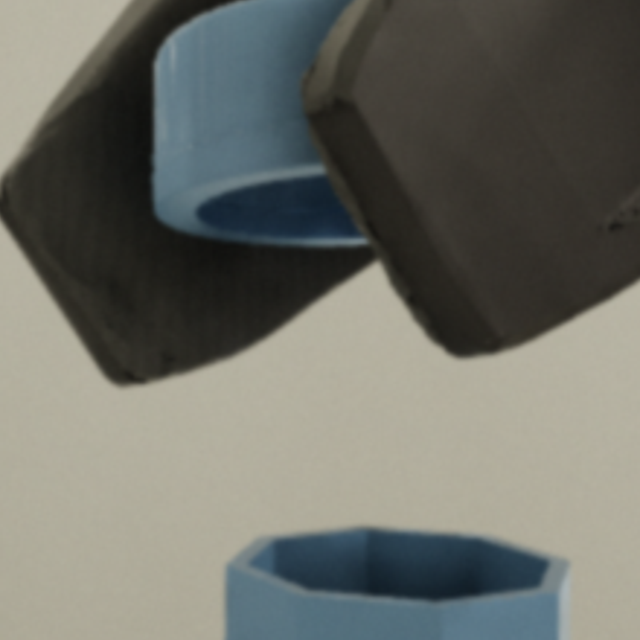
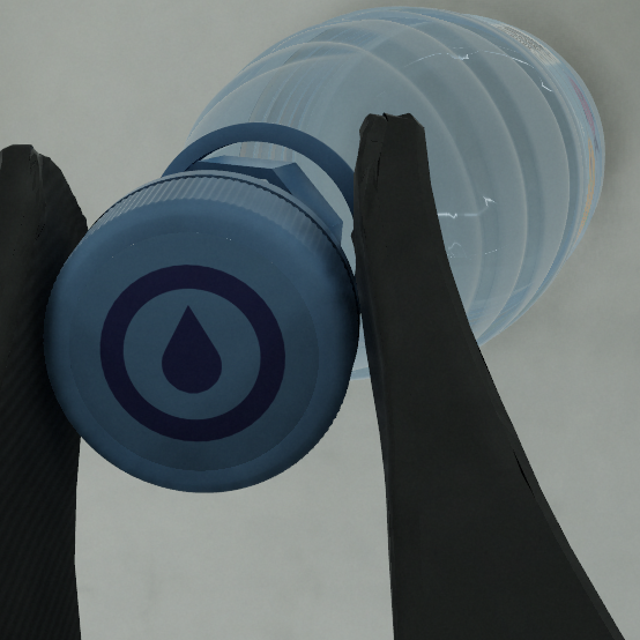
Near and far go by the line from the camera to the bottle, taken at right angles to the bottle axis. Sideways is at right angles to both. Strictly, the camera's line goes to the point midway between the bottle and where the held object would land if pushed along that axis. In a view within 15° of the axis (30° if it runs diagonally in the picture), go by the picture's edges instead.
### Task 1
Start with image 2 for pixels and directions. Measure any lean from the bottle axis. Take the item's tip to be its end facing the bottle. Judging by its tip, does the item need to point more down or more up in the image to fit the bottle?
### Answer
down
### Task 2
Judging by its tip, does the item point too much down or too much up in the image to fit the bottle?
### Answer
up
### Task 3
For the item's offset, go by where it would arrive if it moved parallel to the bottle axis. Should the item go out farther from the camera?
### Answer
Yes
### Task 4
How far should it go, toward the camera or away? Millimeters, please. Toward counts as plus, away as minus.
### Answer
-6 mm
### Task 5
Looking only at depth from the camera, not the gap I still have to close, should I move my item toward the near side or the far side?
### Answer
Toward the far side.
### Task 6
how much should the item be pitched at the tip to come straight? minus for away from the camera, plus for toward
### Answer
+9°
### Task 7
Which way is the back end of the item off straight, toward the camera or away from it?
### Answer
Toward the camera, by 9°.
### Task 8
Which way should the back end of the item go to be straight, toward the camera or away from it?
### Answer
Away from the camera, by 9°.
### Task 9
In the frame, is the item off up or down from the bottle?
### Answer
down
